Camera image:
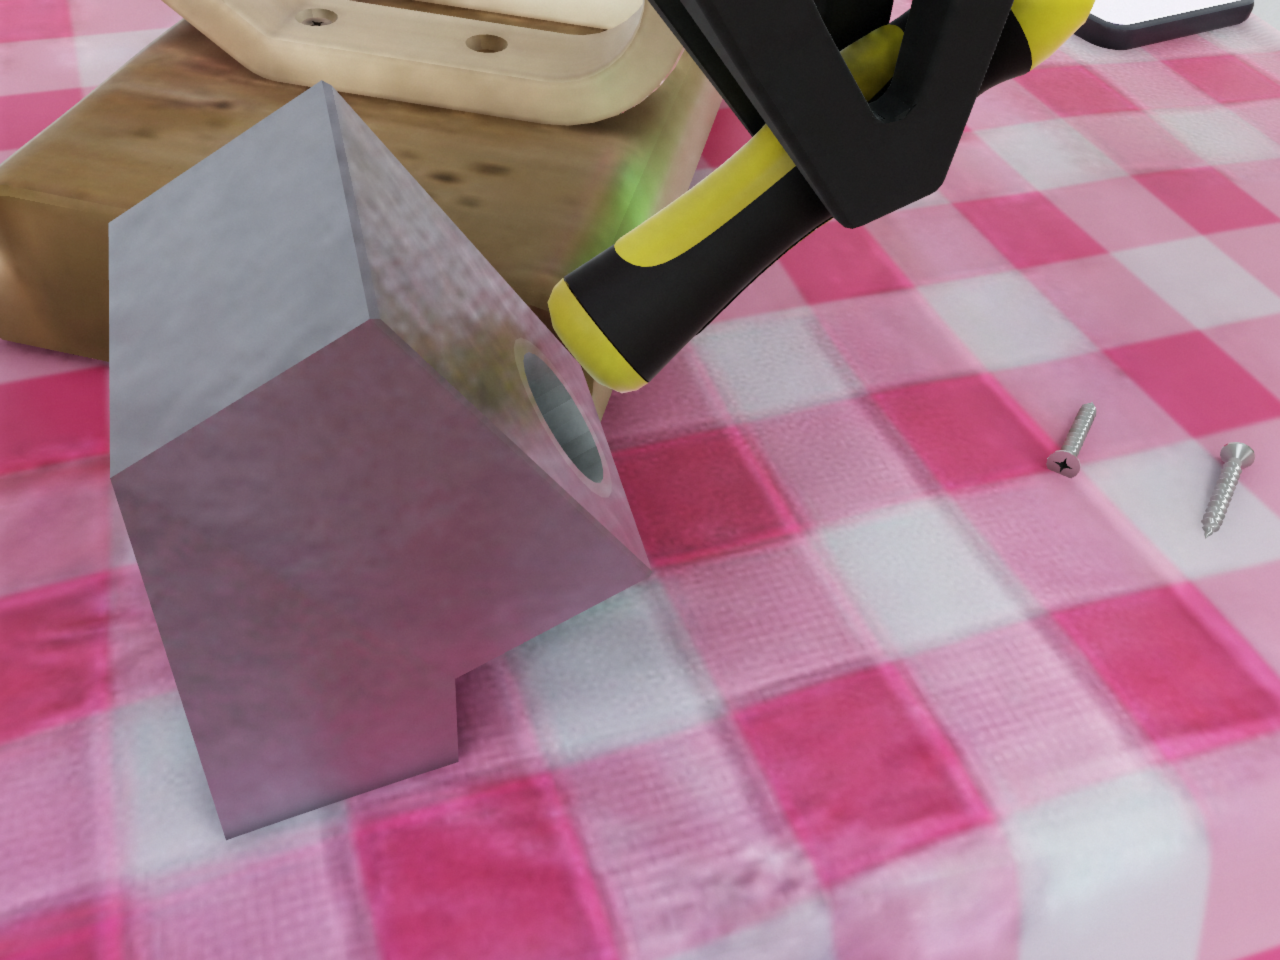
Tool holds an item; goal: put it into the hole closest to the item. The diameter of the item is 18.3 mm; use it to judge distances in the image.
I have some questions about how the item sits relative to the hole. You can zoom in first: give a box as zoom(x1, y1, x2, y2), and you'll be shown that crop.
zoom(420, 10, 920, 510)
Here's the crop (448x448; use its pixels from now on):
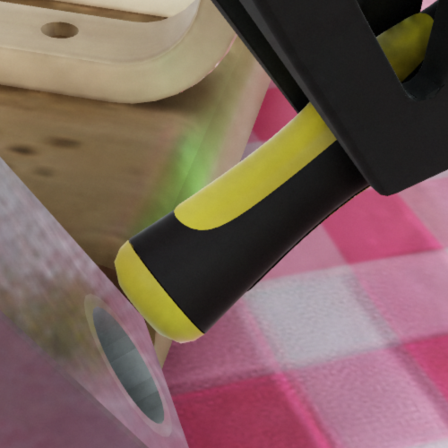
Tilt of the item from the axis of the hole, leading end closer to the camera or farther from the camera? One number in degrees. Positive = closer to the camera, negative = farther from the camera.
6
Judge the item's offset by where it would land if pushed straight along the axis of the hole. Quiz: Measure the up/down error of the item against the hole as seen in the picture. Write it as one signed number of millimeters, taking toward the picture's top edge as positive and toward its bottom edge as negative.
+6 mm
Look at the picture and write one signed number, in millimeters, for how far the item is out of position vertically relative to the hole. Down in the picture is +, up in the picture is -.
-6 mm
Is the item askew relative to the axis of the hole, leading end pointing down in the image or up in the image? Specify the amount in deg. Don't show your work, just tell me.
Down, 9°
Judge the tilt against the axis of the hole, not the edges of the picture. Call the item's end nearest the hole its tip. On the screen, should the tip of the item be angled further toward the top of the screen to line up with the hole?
Yes
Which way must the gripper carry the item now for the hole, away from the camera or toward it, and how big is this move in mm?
Toward the camera, 7 mm.
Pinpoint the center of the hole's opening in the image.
x=129, y=365
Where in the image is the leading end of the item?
x=140, y=308
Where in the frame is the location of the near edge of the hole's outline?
x=115, y=374
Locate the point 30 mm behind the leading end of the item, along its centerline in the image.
x=295, y=181
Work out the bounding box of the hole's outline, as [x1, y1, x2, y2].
[92, 306, 164, 423]
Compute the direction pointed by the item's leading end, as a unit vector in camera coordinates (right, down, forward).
[-0.78, 0.62, 0.12]
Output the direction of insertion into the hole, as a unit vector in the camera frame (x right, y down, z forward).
[-0.86, 0.47, 0.20]
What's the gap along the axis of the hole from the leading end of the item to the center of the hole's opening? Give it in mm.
4 mm
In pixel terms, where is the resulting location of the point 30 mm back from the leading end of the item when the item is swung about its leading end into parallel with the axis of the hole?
x=313, y=208
